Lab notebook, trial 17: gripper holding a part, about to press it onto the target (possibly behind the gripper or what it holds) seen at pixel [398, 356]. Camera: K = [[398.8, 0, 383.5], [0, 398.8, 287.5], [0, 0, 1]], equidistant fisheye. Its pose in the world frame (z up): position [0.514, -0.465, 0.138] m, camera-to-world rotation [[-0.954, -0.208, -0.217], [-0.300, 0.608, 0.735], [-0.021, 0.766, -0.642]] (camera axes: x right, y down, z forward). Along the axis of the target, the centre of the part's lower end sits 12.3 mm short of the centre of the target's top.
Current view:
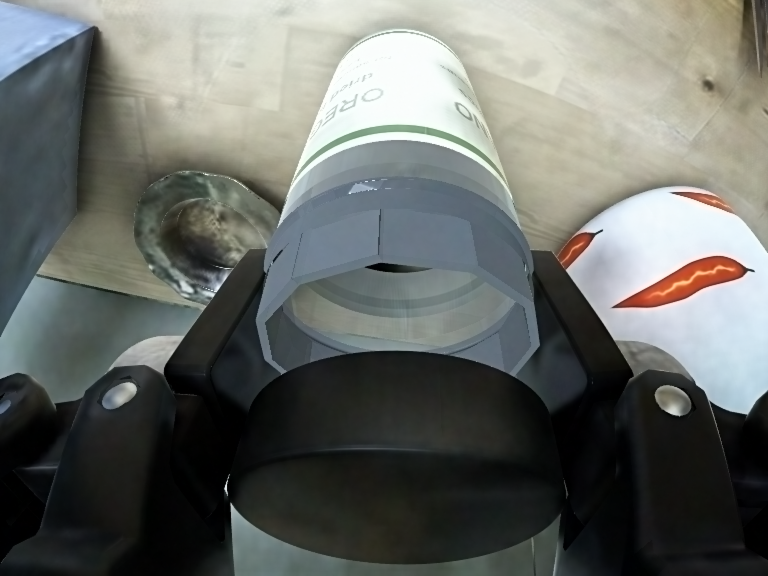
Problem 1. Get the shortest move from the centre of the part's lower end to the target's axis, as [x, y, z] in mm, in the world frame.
[3.9, -10.6, 0.0]
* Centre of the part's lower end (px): (399, 452)

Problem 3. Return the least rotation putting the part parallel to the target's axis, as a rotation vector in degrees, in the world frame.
[-12, -5, 0]

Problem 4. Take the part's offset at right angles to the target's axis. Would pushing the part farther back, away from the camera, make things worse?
Yes

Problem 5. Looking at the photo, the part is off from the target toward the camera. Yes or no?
No
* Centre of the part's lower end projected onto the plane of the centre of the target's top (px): (399, 387)
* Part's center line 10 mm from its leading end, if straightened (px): (398, 510)

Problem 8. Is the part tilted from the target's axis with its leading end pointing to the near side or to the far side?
Far side

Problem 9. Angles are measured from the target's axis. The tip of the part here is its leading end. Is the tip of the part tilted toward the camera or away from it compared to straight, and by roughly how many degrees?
Away from the camera, 13°

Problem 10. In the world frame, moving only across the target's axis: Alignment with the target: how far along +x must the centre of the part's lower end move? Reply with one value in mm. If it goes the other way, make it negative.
4

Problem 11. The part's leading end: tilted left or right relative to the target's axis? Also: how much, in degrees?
Right, 1°

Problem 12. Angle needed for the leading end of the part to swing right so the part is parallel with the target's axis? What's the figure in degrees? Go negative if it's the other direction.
-1

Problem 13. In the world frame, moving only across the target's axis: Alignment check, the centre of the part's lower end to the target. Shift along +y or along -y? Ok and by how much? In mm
-y, 11 mm
